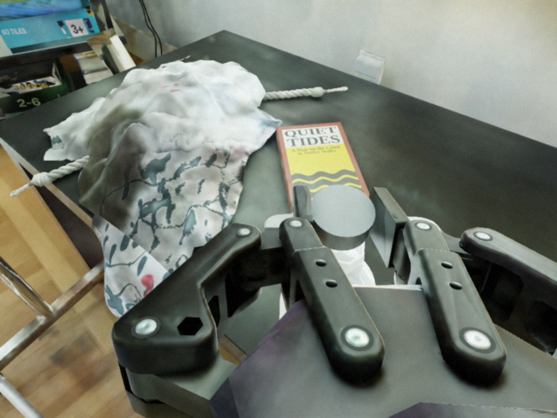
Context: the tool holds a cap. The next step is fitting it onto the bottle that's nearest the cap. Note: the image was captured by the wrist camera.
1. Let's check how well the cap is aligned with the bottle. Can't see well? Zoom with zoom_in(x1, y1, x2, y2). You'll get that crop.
zoom_in(300, 180, 410, 290)
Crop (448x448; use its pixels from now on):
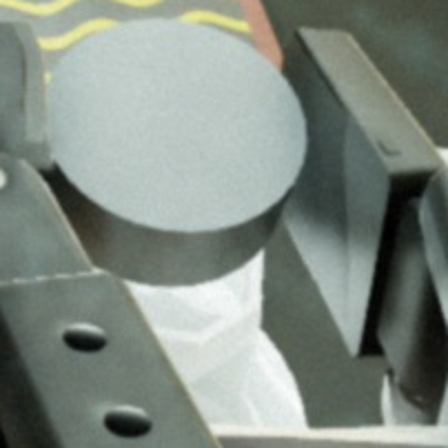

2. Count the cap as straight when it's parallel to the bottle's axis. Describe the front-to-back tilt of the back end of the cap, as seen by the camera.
Leaning toward the camera

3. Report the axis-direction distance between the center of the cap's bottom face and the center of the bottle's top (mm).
11.9 mm

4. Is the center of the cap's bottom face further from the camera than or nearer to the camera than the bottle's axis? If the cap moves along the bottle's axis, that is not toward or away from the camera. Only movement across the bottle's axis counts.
further

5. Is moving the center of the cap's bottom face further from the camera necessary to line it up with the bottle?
no

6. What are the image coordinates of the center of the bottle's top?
(168, 260)

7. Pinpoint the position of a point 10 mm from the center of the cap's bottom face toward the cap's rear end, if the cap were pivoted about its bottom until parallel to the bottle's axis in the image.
(168, 122)

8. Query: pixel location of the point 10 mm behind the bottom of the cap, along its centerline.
(170, 129)

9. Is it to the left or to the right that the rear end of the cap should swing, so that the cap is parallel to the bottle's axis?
left

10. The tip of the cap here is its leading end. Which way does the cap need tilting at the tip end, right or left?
Right

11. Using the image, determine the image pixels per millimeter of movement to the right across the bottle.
8.2

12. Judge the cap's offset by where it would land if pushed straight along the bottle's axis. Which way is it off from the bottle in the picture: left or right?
Left

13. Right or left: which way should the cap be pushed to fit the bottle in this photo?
It should be pushed to the right.

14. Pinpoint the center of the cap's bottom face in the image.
(156, 178)

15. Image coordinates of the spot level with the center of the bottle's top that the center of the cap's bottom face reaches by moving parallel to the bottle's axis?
(143, 239)
